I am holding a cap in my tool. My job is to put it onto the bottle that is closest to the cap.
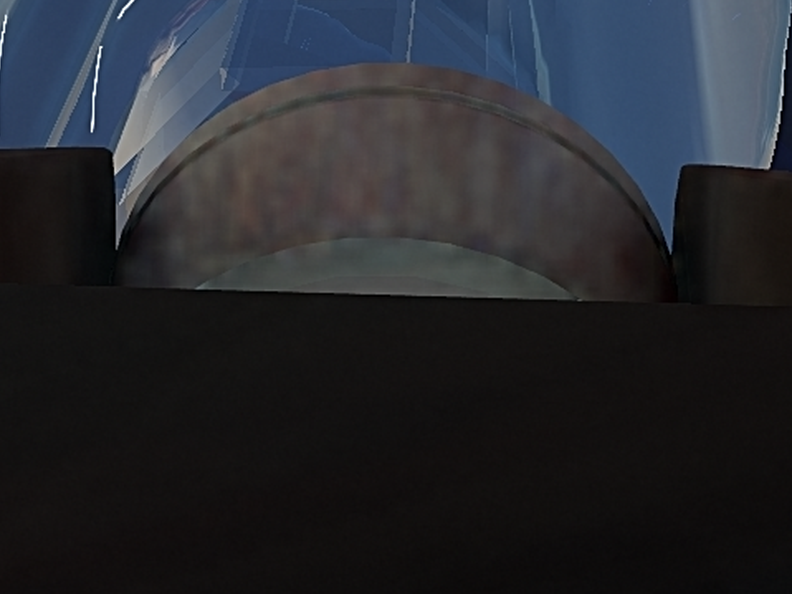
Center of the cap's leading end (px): (392, 319)
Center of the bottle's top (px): (322, 271)
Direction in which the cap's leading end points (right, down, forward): [0.05, -0.39, 0.92]
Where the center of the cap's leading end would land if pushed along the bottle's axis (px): (394, 300)
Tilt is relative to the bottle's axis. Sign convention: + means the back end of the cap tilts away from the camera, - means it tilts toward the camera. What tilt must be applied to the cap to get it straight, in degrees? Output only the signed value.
-3
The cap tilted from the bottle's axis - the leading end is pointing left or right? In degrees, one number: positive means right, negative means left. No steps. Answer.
-1
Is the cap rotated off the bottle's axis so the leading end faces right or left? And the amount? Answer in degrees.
Left, 1°
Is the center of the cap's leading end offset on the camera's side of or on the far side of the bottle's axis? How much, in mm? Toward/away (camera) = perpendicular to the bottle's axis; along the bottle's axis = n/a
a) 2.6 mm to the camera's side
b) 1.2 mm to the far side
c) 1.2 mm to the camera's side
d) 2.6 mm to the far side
b
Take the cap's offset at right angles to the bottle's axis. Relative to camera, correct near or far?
Near
